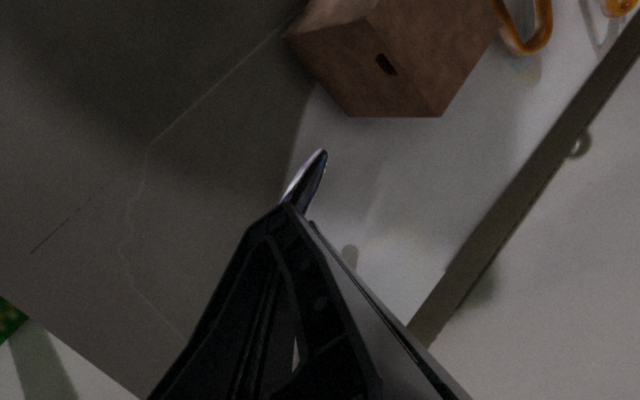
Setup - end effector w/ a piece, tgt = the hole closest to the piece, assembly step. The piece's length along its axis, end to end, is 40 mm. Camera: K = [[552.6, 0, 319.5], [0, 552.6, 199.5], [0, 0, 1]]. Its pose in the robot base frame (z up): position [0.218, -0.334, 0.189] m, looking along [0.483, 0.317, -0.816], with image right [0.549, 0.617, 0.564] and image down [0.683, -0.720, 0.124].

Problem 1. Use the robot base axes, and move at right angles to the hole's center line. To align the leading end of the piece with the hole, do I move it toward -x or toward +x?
+x

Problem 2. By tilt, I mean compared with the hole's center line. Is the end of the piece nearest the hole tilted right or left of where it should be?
left

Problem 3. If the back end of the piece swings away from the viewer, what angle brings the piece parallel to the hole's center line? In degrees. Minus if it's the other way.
11

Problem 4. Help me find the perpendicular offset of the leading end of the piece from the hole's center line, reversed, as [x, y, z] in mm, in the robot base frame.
[1.2, 0.1, -1.6]

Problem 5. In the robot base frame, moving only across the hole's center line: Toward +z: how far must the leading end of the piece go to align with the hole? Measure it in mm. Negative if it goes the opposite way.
-1.6

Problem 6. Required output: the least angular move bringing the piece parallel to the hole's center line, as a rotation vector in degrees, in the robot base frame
[13, 1, -1]

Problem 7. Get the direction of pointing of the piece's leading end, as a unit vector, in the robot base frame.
[-0.11, 0.97, -0.23]

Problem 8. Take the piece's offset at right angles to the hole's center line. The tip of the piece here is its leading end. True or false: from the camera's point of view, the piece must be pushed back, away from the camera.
True
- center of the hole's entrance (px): (385, 65)
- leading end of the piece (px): (321, 150)
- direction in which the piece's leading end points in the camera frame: [0.41, -0.80, 0.43]

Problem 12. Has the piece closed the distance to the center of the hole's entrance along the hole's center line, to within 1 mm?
no
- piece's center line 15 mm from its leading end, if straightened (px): (289, 194)
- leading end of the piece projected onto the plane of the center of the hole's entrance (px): (386, 61)
